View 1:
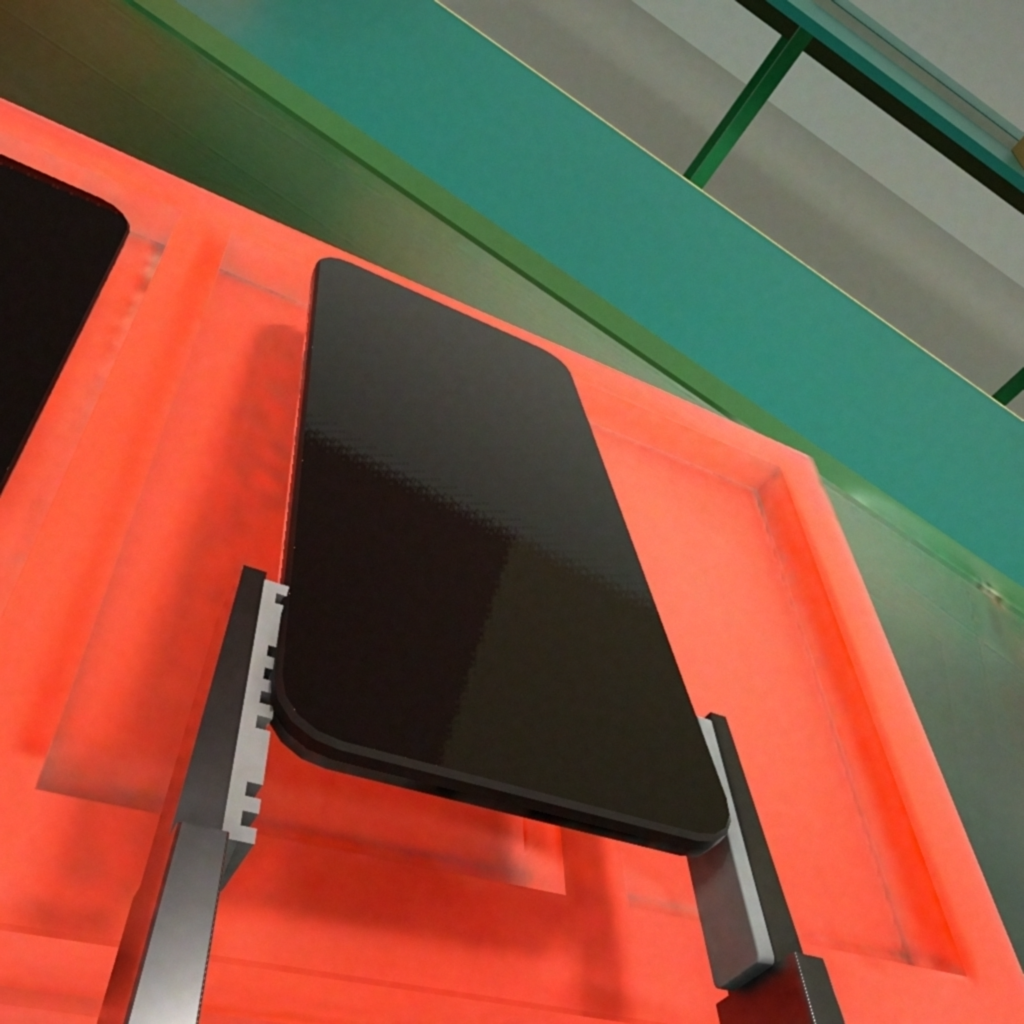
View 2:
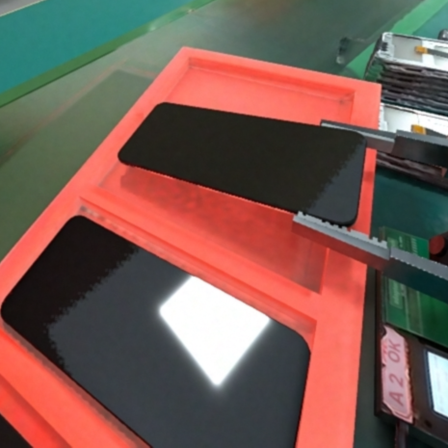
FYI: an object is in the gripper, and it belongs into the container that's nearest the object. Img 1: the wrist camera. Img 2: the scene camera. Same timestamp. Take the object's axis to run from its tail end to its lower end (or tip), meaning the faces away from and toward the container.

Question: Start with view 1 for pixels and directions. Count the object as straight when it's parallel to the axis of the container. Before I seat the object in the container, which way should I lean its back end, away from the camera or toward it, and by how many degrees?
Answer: Toward the camera, by 8 degrees.
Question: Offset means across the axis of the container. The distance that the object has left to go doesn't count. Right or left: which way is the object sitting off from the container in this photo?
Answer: right
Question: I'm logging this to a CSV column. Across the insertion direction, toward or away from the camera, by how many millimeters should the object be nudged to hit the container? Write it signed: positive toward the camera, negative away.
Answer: -4.7
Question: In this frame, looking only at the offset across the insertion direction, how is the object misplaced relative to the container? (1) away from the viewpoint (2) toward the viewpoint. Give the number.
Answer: 2
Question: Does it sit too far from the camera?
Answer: No.
